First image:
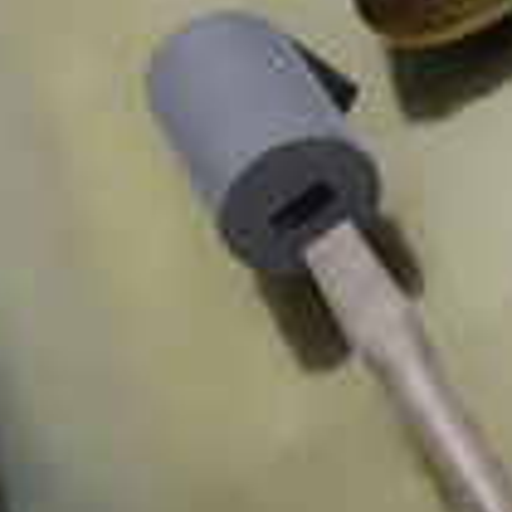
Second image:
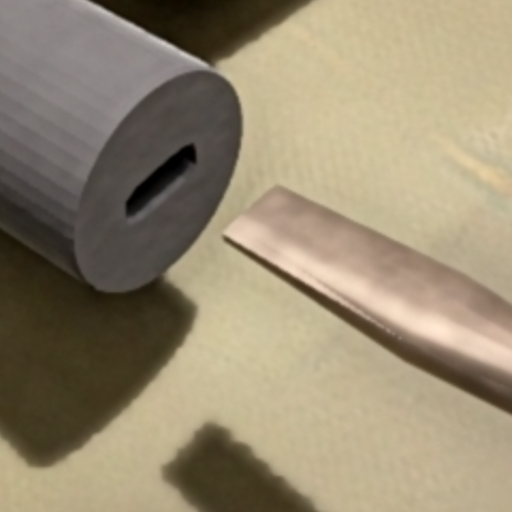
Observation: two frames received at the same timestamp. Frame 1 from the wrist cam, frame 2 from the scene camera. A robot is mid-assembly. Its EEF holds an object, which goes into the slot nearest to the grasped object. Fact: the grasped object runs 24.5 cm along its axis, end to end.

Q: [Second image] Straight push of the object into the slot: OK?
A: Not yet. Move the object 1.7 mm toward the bottom of the picture and 1.2 mm further from the camera. Then guide it straight in.
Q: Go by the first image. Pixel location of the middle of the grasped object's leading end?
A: (327, 238)
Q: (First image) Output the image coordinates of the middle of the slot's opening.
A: (303, 208)
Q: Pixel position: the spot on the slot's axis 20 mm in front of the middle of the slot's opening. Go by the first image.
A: (362, 303)
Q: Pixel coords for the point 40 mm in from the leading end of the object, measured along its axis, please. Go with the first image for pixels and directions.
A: (458, 448)
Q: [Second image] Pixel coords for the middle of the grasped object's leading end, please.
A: (250, 212)
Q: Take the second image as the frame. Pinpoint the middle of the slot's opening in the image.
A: (161, 183)
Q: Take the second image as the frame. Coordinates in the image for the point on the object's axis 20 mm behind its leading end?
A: (458, 330)
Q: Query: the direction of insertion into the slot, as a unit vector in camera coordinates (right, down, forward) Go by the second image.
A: [-0.70, -0.41, 0.58]
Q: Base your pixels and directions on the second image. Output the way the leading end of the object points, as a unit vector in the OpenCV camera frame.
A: [-0.70, -0.40, 0.59]
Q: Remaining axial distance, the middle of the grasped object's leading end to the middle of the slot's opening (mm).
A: 9.4 mm
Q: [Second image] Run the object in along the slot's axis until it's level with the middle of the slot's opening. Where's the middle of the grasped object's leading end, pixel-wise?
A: (165, 162)
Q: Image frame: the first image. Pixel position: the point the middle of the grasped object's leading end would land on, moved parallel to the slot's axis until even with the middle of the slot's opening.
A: (300, 195)
